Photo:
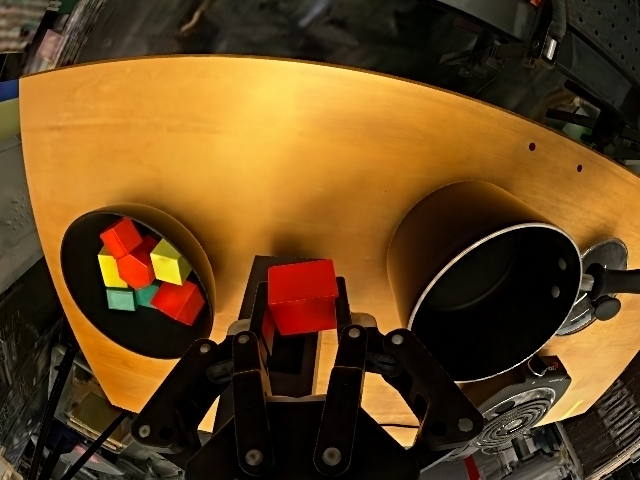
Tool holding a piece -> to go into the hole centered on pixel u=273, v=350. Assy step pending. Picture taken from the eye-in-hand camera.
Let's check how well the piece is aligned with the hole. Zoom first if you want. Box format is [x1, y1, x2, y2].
[190, 180, 450, 440]
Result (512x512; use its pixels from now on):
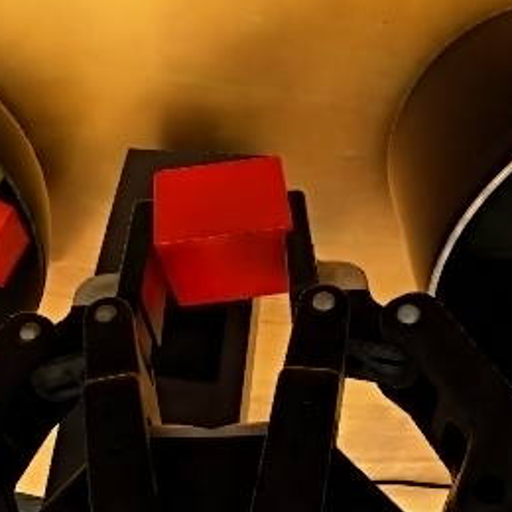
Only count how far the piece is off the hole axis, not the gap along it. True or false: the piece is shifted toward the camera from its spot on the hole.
False
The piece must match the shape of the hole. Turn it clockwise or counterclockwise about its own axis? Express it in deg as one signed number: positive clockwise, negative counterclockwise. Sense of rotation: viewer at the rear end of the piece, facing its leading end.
12
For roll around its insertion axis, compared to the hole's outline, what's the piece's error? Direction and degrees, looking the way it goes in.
Counterclockwise 12°
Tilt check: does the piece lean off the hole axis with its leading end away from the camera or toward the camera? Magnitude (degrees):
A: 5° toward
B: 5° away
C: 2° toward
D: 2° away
A
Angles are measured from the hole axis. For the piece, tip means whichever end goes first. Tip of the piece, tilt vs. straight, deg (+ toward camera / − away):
5°
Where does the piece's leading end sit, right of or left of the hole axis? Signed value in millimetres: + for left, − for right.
-29
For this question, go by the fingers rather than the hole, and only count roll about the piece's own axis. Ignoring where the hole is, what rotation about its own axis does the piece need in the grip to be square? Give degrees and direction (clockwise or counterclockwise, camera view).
4° clockwise
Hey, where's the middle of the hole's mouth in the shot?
x=164, y=335
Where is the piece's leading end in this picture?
x=234, y=266
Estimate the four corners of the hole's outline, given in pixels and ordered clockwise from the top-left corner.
x=116, y=290, x=227, y=301, x=217, y=382, x=99, y=368
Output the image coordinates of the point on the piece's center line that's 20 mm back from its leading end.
x=226, y=229
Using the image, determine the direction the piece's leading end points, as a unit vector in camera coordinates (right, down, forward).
[0.09, 0.71, 0.70]
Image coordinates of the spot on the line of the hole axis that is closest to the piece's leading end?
x=146, y=300
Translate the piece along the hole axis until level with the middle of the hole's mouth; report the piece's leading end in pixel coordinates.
x=241, y=304
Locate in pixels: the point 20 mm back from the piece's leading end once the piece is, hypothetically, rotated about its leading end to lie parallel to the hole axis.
x=229, y=234
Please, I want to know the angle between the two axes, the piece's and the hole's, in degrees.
5
